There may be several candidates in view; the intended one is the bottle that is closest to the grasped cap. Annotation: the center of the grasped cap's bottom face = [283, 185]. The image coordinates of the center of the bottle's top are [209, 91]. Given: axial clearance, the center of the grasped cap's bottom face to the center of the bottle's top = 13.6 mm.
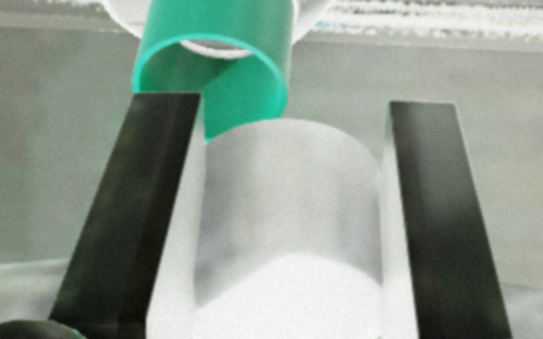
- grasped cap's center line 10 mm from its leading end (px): [284, 254]
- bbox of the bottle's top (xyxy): [132, 34, 287, 142]
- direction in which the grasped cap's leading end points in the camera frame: [0.00, -0.71, 0.70]
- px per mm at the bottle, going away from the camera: 5.3
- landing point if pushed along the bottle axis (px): [289, 102]
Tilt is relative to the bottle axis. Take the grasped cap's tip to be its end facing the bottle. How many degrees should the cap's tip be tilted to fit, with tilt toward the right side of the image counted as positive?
4°
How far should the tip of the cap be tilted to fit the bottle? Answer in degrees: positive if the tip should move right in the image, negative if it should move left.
+4°
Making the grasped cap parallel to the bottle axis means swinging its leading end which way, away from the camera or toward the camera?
toward
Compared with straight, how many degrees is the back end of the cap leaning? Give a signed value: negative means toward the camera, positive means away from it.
-2°
